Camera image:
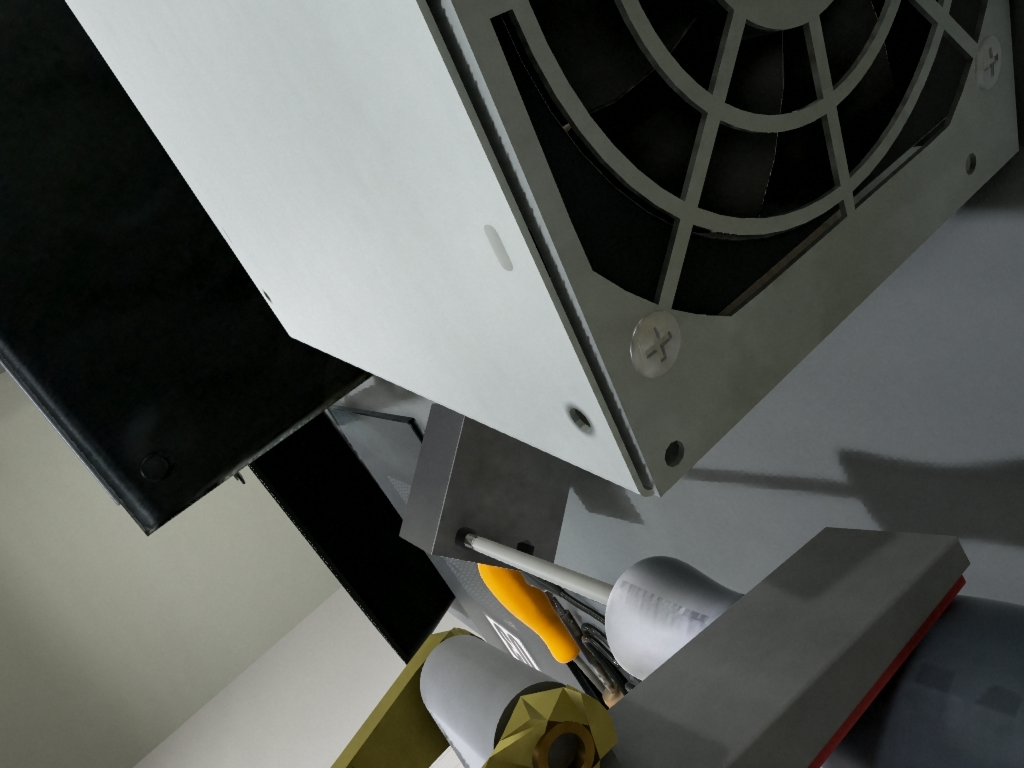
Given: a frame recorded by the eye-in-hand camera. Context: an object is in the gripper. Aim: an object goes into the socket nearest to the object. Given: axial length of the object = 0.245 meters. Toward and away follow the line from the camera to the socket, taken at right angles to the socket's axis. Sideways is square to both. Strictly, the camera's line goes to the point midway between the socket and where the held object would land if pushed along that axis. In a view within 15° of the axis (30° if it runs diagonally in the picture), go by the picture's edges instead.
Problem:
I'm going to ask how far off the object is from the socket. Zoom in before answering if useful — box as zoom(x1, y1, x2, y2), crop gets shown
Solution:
zoom(420, 510, 520, 610)
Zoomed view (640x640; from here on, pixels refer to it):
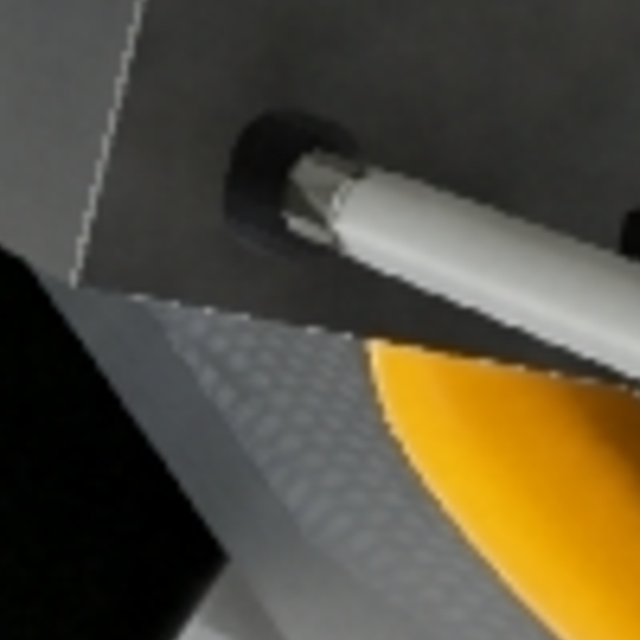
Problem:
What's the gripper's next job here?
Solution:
It's lined up and straight, so push it straight in.
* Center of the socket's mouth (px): [293, 184]
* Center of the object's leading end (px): [299, 184]
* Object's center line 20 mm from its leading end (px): [420, 232]
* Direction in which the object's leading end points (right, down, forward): [-0.42, 0.06, 0.91]
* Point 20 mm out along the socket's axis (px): [407, 235]
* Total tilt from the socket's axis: 1 deg
